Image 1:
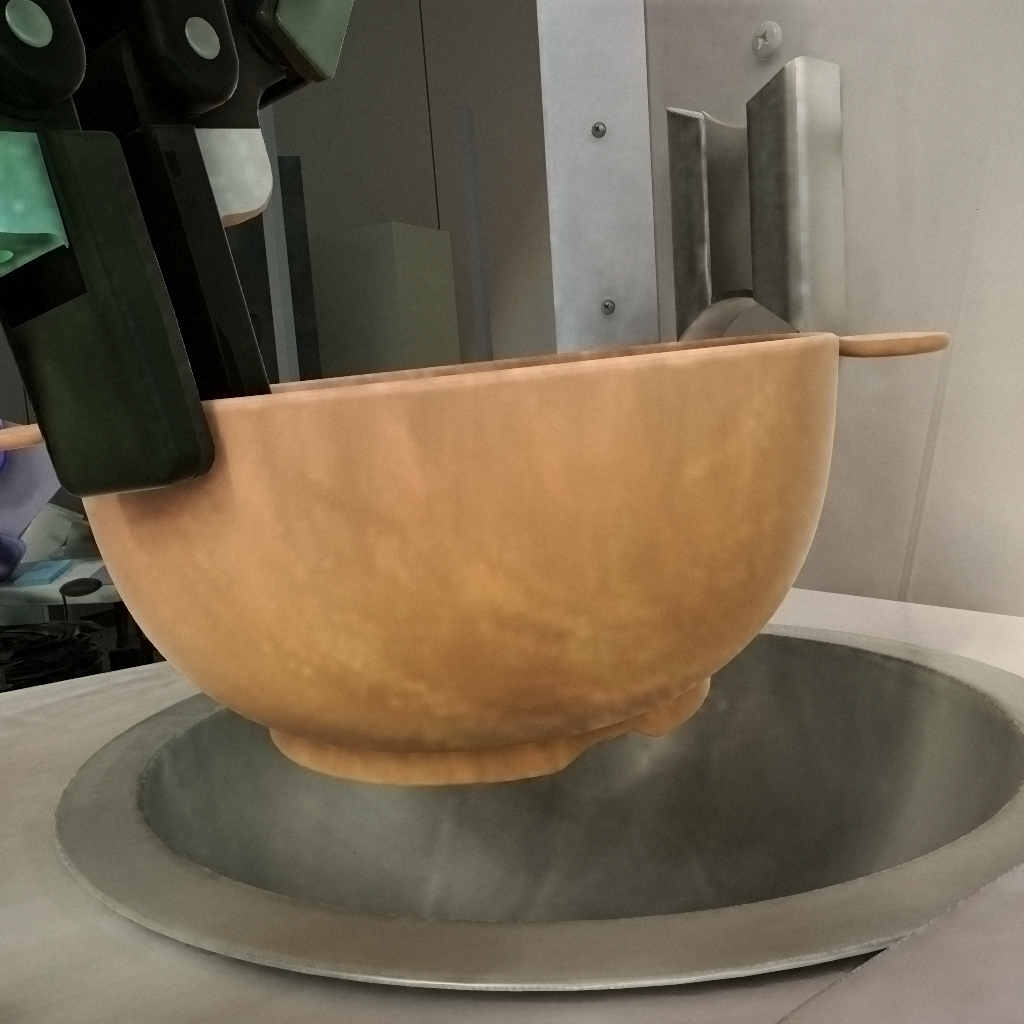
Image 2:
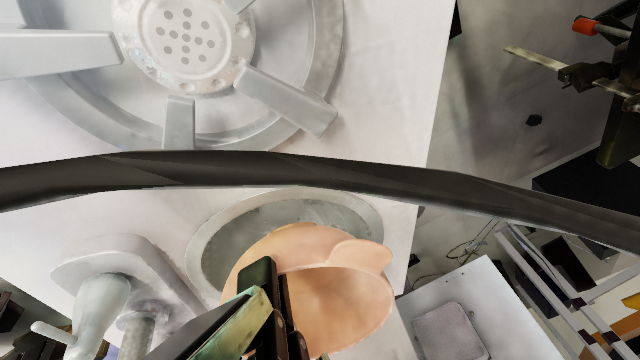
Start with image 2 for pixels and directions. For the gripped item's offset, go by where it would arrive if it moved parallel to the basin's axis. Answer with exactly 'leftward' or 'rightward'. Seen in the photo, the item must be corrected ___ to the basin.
leftward

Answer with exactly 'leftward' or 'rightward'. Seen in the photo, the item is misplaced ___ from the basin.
rightward

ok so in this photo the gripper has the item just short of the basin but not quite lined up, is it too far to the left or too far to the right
too far to the right

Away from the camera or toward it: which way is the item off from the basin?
toward

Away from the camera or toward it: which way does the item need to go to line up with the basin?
away

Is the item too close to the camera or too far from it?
Too close

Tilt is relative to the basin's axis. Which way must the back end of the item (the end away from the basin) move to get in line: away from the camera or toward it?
Away from the camera

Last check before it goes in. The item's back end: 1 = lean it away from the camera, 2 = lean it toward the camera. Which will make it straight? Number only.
1
